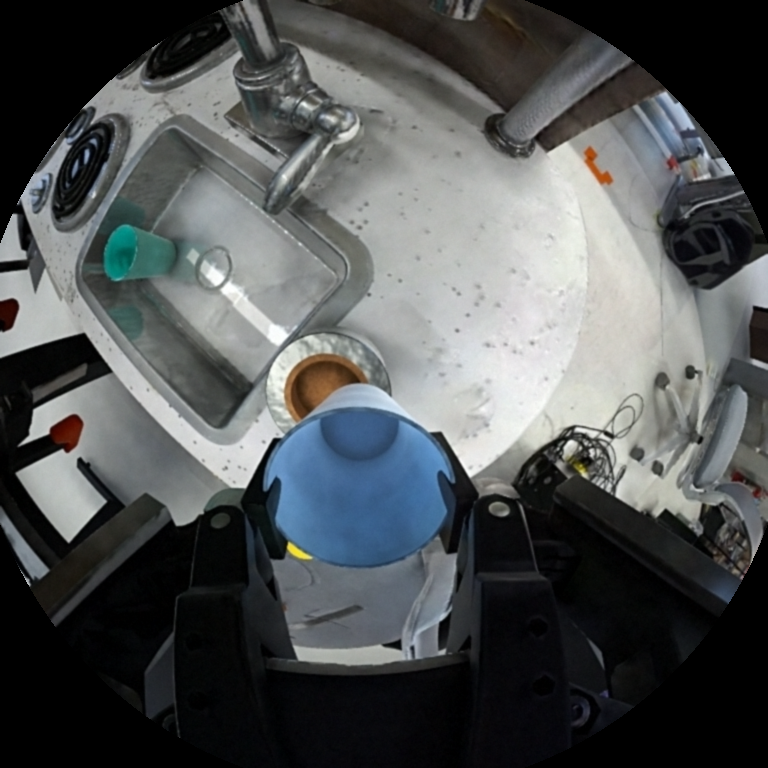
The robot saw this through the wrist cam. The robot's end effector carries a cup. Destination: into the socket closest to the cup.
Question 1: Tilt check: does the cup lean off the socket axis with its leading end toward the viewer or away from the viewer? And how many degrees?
away, 8 deg
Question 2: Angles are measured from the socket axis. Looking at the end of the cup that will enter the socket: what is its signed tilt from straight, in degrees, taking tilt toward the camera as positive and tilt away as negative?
-8°
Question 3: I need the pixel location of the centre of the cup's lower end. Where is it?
(359, 423)
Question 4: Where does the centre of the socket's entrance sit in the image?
(326, 397)
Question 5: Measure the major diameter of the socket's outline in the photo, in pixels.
74 px
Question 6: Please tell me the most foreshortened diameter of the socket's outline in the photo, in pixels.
69 px
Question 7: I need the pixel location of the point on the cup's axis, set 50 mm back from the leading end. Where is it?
(359, 472)
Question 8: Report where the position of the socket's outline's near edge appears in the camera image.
(333, 361)
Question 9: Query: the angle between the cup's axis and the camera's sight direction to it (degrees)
17 deg
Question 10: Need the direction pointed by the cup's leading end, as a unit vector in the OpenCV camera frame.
[-0.08, -0.16, 0.98]
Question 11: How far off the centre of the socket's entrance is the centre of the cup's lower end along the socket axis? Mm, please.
25 mm
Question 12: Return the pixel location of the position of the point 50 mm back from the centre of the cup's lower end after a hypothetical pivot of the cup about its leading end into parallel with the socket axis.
(358, 490)
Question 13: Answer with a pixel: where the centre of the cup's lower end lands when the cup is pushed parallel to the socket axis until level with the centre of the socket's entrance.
(360, 404)
